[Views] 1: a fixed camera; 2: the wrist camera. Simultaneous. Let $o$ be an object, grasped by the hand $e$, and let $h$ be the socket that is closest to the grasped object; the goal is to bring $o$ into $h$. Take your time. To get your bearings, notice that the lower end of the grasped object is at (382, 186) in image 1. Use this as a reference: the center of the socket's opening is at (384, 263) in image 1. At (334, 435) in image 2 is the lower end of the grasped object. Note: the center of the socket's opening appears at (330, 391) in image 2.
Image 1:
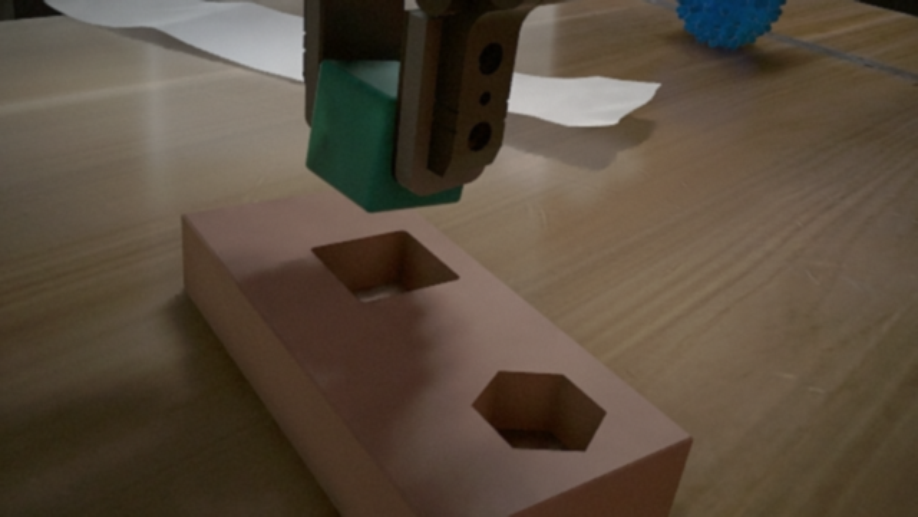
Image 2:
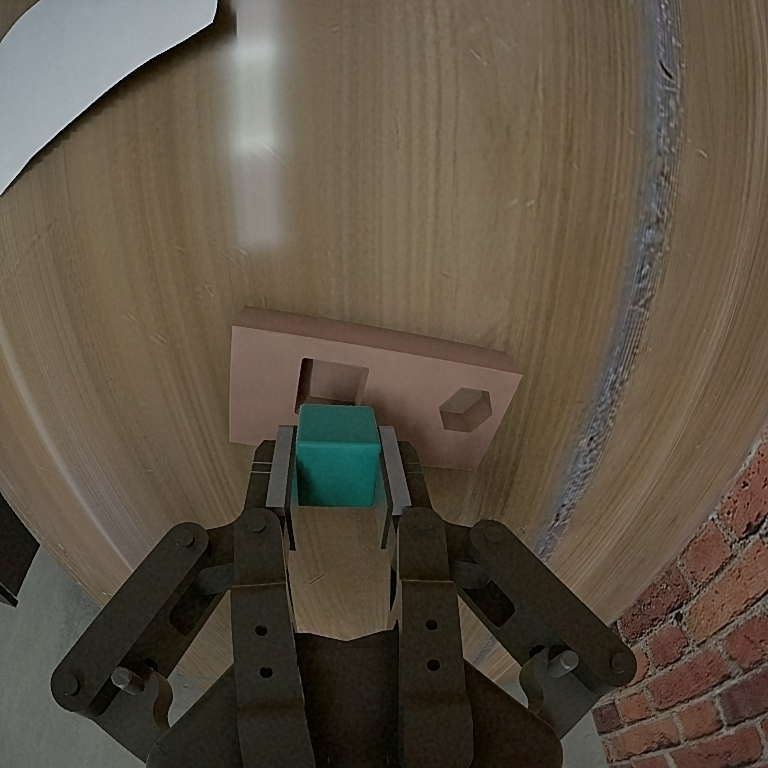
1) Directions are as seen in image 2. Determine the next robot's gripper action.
Swing the object's tail end 7 degrees away from the camera, pivoting on its leading end. Roll it 6 degrees clockwise, as seen from its tail end. Move the object 1.9 mm left and 4.5 mm towards the camera. Then slide it straight in.
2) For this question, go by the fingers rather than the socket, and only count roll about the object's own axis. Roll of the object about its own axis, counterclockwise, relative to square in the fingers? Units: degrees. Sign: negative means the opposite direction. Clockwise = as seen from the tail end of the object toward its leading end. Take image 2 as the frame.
-2
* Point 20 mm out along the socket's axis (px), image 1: (391, 189)
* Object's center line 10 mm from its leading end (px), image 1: (390, 145)
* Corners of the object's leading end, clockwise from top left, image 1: (302, 168), (394, 161), (462, 204), (367, 216)
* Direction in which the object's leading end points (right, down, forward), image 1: [-0.21, 0.88, 0.42]
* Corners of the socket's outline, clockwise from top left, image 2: (302, 357), (369, 367), (356, 422), (294, 413)
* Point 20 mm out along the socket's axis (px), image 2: (329, 421)
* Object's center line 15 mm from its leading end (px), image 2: (335, 459)
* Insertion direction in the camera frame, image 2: [-0.10, -0.53, 0.84]
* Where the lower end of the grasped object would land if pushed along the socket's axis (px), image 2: (334, 400)
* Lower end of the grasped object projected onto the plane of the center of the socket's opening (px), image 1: (375, 271)
